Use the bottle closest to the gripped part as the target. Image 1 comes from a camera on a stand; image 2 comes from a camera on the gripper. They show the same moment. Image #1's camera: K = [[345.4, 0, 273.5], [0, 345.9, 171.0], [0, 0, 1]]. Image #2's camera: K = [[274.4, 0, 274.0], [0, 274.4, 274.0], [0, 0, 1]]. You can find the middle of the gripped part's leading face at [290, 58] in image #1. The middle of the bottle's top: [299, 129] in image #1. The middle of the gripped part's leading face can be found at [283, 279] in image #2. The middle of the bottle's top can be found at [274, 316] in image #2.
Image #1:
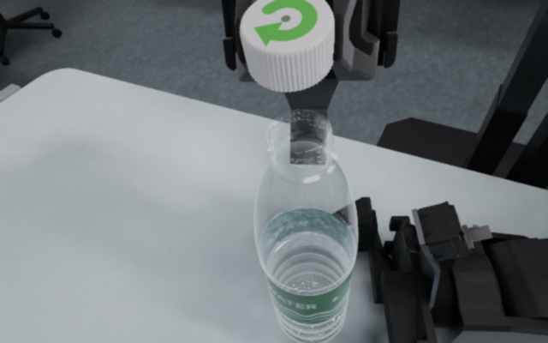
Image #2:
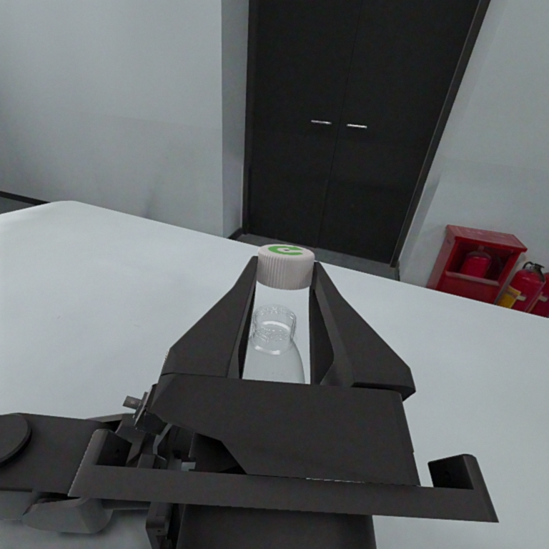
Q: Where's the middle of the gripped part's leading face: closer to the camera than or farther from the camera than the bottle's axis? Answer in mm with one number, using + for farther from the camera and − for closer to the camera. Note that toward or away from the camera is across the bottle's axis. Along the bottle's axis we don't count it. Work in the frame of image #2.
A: -4.5

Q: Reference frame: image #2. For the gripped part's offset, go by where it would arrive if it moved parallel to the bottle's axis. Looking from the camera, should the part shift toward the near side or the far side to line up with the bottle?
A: Far side

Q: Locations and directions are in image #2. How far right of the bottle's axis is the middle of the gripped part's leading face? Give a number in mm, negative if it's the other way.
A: 2.5

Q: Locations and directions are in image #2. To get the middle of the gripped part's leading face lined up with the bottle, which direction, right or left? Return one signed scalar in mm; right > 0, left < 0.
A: -2.5

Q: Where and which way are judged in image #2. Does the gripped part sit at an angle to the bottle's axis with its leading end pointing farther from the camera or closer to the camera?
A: Closer

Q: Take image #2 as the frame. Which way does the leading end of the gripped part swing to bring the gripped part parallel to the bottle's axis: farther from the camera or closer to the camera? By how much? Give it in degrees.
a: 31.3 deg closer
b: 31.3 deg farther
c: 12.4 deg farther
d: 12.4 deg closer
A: c
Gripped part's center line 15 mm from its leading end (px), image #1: [286, 24]
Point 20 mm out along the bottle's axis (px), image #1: [296, 90]
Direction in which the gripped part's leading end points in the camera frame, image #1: [0.13, 0.46, 0.88]
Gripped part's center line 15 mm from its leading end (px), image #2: [286, 253]
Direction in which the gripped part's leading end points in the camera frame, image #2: [-0.09, 0.95, 0.31]
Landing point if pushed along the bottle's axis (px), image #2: [278, 321]
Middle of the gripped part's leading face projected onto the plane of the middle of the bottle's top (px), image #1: [294, 122]
